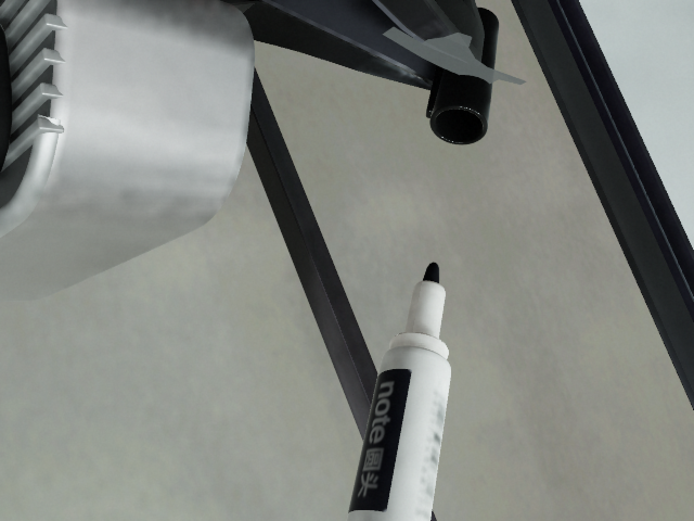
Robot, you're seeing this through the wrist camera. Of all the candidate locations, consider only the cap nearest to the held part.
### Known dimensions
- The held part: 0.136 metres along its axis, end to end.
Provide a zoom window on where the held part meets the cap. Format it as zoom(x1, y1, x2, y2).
zoom(250, 10, 640, 400)
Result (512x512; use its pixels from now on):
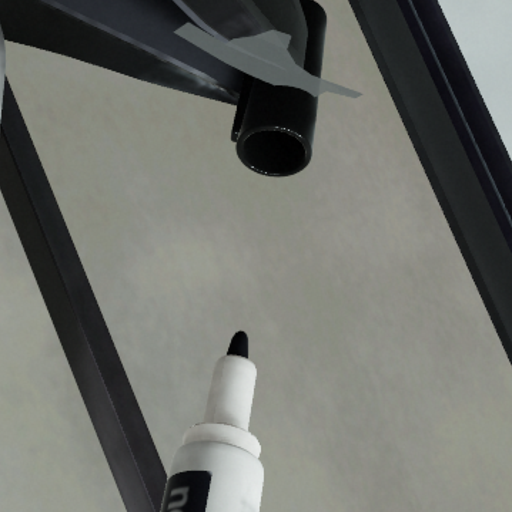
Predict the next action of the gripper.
Tilt the held part's tail end 6.5° farther from the camera, pivoting on its leading end. Shift the held part 8 mm closer to the camera. Then slide it straight in.
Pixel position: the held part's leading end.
(241,332)
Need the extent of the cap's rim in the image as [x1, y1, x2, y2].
[242, 131, 304, 173]
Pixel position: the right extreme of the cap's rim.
(304,158)
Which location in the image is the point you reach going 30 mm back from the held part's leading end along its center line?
(214,482)
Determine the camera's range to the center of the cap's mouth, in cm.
17.4 cm
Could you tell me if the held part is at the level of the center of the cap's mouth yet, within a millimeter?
No
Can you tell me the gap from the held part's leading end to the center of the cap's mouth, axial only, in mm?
34 mm
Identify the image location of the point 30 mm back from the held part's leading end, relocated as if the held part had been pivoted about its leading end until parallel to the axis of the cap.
(211,490)
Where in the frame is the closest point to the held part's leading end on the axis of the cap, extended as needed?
(243,307)
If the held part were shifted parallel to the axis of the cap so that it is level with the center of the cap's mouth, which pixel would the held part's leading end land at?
(270,181)
